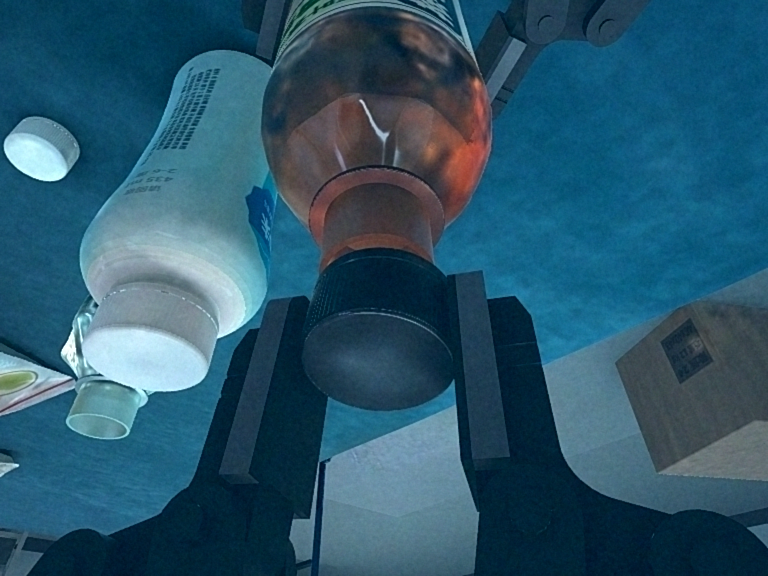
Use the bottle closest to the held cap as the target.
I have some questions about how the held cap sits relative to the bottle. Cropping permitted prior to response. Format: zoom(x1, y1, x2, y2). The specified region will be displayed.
zoom(240, 160, 460, 380)
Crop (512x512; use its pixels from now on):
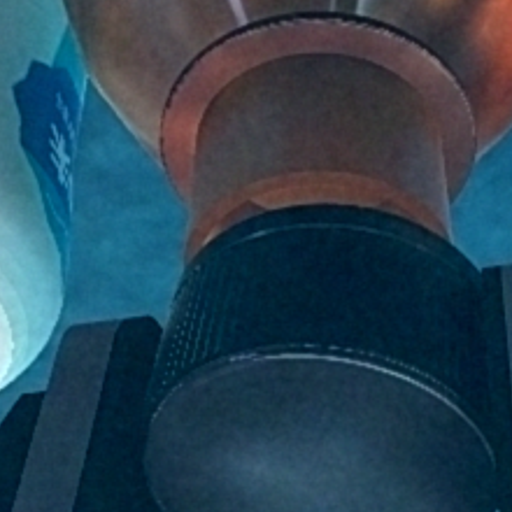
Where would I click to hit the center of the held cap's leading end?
[335, 335]
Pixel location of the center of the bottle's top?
[319, 271]
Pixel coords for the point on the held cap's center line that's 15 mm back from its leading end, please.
[321, 462]
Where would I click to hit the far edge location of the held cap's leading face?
[333, 444]
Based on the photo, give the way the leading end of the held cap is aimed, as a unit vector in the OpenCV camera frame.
[0.07, -0.66, 0.75]
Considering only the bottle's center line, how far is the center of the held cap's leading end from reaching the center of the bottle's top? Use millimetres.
6 mm
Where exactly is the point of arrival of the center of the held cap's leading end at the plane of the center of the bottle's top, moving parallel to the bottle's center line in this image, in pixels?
[334, 287]
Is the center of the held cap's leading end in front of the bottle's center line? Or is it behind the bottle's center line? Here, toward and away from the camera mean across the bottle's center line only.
Behind
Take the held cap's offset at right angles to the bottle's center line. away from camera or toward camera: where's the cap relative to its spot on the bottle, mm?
away from camera, 2 mm
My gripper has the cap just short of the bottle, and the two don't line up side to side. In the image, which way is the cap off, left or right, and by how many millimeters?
Right, 1 mm
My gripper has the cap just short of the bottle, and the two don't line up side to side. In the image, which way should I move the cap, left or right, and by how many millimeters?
Left, 1 mm
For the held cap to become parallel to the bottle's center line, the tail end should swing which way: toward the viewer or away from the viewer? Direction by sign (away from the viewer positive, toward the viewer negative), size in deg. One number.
7
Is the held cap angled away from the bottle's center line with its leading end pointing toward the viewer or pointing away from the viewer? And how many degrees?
Away, 7°
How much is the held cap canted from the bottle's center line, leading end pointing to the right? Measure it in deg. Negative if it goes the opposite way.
5
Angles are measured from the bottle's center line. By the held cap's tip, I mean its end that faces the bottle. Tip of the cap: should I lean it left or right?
Left.
